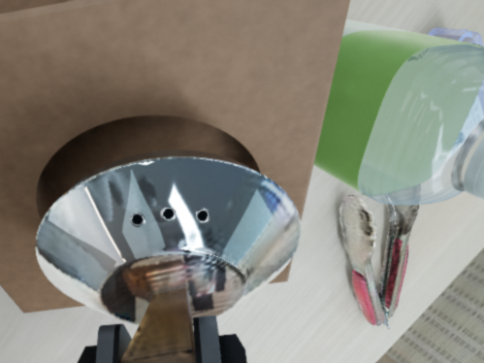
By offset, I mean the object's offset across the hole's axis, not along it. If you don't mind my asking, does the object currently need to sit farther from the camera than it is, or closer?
farther
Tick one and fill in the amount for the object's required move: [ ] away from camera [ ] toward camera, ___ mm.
Away from camera, 12.7 mm
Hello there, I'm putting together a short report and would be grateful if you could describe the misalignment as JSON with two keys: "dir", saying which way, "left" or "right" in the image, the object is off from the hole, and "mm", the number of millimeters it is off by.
{"dir": "right", "mm": 4.7}
